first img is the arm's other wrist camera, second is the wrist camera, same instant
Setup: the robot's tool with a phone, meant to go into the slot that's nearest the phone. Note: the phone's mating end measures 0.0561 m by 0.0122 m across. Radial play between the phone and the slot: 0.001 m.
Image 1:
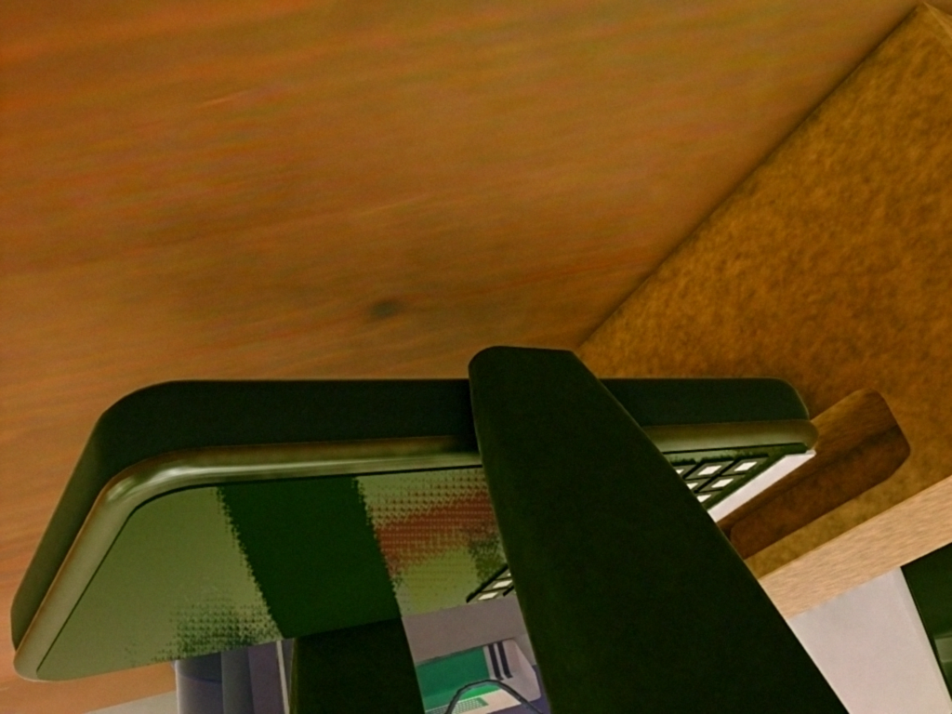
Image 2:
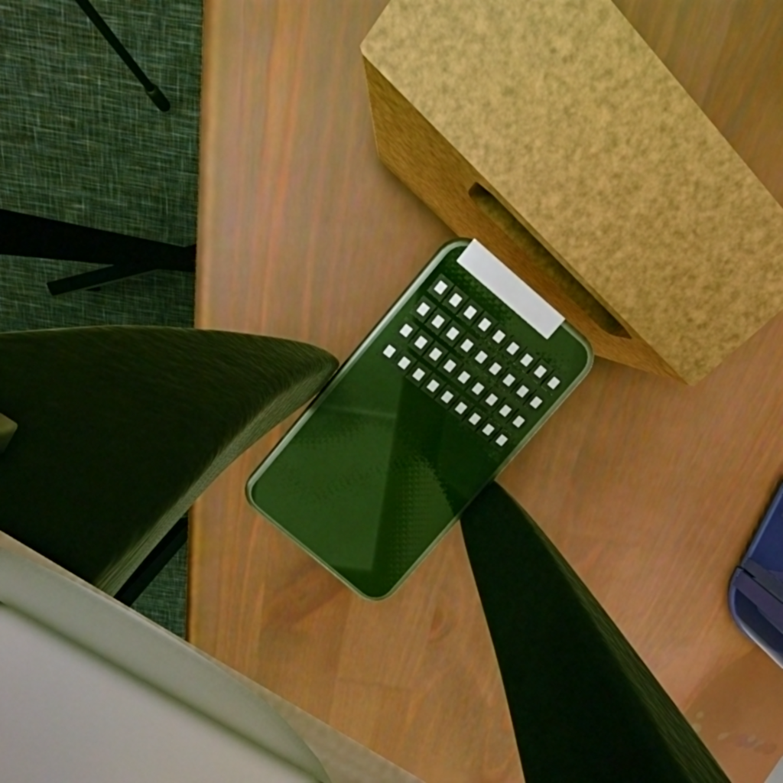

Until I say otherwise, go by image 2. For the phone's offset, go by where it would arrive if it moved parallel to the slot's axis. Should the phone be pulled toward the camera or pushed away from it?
pulled
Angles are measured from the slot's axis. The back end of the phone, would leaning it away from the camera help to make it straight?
Yes
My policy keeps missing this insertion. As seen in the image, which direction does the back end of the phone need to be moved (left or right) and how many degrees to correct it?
Left, 4.0 degrees
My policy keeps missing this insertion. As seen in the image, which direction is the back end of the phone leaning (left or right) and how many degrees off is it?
Right, 4.0 degrees
